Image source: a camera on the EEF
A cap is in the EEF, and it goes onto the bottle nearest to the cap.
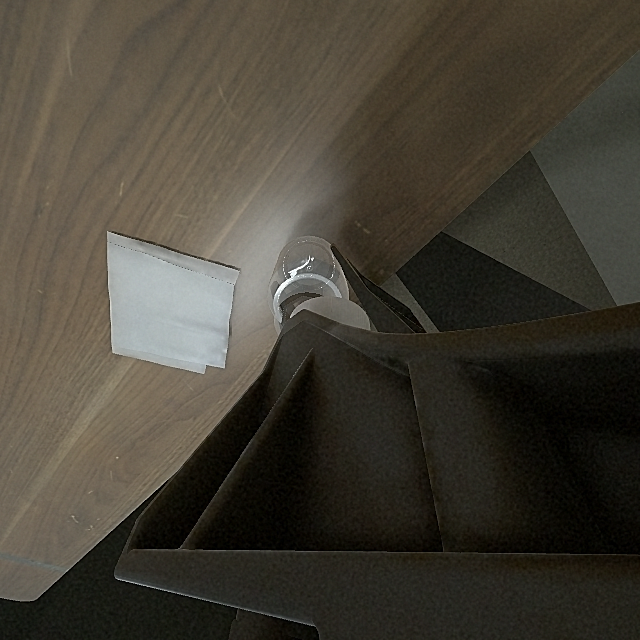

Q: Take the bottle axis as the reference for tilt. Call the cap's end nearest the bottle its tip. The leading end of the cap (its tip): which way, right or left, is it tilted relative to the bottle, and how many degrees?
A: Right, 5.2°
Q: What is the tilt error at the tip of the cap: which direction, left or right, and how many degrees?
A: Right, 5.2°
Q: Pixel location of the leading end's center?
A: (329, 326)
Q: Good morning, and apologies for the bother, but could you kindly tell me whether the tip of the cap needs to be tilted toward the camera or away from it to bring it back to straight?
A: Away
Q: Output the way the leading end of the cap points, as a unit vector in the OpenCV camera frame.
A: [0.06, -0.70, 0.71]
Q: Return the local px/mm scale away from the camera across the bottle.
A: 1.8
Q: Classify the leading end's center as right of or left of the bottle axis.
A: right
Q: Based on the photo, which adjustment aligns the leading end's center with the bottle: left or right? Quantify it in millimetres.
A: 10.0 mm left
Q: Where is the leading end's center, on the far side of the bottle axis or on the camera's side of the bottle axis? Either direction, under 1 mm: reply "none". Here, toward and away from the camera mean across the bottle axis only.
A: none
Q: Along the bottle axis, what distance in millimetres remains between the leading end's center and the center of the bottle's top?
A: 7.1 mm
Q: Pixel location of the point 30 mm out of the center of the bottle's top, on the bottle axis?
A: (306, 359)
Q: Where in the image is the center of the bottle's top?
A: (307, 319)
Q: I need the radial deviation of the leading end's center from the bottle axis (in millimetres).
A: 10.0
